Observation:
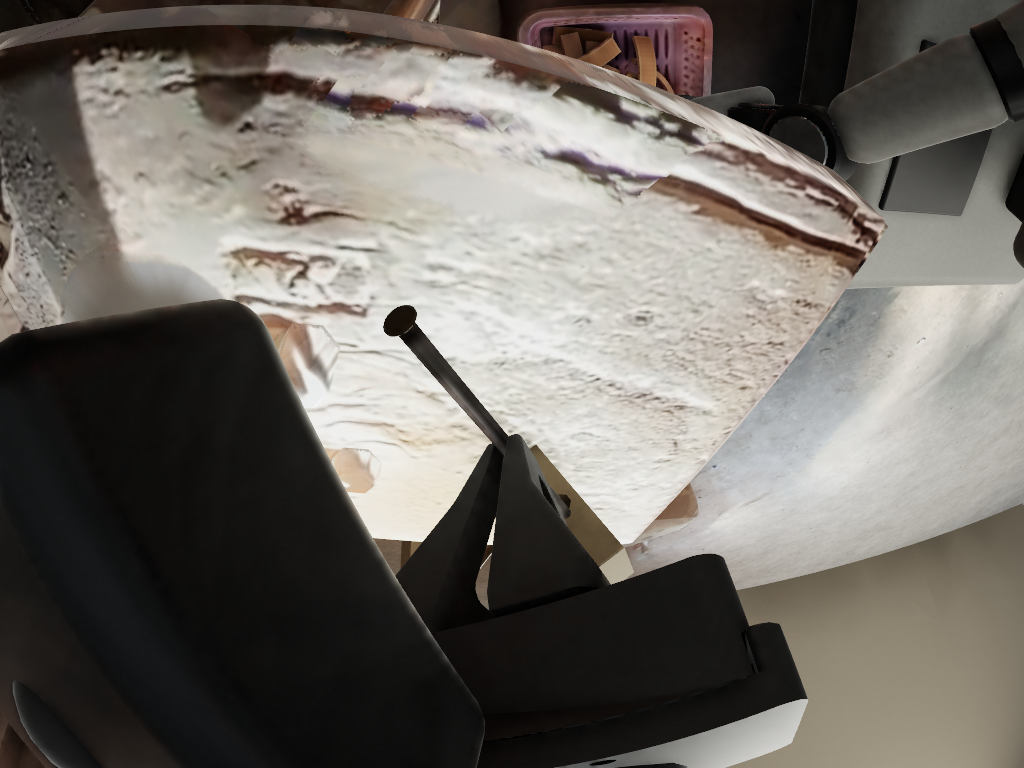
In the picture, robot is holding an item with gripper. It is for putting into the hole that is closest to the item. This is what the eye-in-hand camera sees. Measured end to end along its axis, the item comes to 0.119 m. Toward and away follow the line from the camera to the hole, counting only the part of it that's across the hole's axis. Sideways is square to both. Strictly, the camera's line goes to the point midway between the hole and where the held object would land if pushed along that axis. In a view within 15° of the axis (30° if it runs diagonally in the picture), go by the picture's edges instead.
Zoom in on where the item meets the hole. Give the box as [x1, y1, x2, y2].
[510, 480, 610, 580]
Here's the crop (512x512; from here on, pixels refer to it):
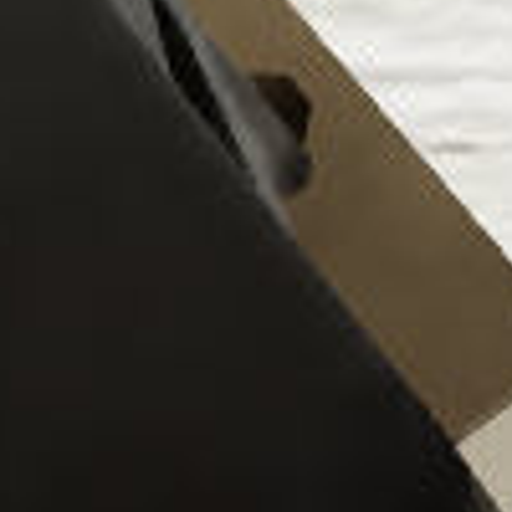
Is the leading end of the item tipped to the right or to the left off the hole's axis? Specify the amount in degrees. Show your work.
Leading end at [283, 172]
10 mm back along its center line: [241, 125]
If it were straight, that would be at [251, 119]
The difference has a component of 11.9 px to the left
At about 13.32 px/mm, that's 11.9 / 13.32 = 0.9 mm
Its back end leans asin(0.9 / 10) = 5° that way, so its leading end points to the right
Final answer: 5° right
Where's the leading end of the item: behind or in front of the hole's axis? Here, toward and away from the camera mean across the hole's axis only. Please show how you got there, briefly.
Leading end at [283, 172], hole at [259, 119]
Gap along the axis ≈ 4.2 mm
Pushed straight in, it lands at [295, 193]
Its miss has a component of 82.3 px toward the viewer
Scale that way ≈ 10.81 px/mm
Offset = 82.3 / 10.81 = 7.6 mm
Final answer: in front
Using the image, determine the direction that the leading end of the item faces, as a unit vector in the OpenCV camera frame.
[0.40, 0.56, 0.72]
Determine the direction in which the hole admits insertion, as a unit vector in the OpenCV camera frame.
[0.32, 0.61, 0.72]
